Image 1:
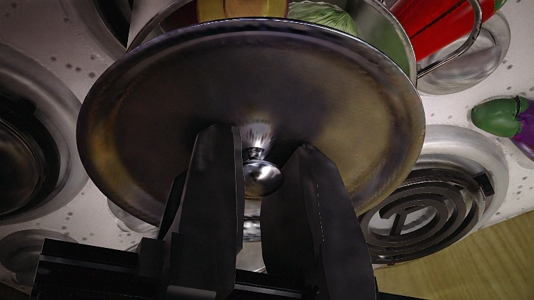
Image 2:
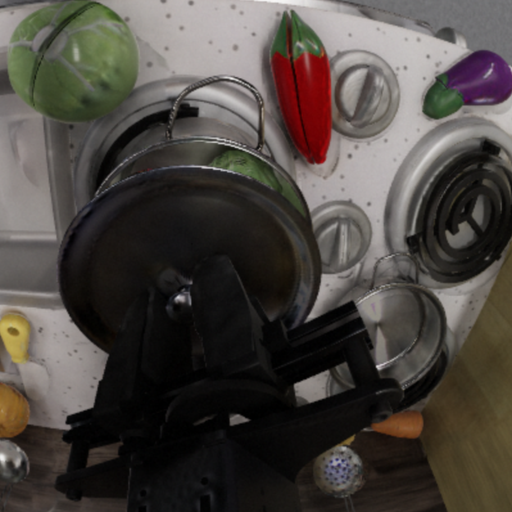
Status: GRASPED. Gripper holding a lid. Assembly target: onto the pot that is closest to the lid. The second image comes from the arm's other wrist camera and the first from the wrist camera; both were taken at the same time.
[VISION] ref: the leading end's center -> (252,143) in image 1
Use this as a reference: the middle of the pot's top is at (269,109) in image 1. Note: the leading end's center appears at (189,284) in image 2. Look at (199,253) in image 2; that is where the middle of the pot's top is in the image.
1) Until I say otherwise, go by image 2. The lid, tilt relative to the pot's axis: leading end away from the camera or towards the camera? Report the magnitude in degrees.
4 degrees towards

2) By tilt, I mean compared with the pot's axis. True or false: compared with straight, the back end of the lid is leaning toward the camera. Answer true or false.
false

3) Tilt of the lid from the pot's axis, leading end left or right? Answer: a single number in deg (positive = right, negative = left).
-1

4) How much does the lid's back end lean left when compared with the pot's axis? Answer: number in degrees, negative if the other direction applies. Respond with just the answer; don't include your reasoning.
-1

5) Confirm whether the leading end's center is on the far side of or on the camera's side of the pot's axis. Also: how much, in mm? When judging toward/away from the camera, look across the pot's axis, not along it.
5.2 mm to the far side

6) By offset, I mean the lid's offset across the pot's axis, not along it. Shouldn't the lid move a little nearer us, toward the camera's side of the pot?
Yes
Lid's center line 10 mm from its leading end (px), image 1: (254,170)
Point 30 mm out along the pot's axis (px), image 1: (281,184)
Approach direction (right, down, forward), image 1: [-0.11, -0.73, 0.67]
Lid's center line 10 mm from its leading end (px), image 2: (189,302)
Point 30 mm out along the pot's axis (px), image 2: (199,299)
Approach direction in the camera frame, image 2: [0.01, -0.51, 0.86]
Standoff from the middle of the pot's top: 13.9 mm
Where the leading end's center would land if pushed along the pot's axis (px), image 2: (189,264)
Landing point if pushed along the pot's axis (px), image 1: (249,110)

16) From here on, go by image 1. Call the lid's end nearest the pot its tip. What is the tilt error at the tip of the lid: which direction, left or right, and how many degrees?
Right, 3°

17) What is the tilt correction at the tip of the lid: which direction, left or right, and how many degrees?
Left, 3°
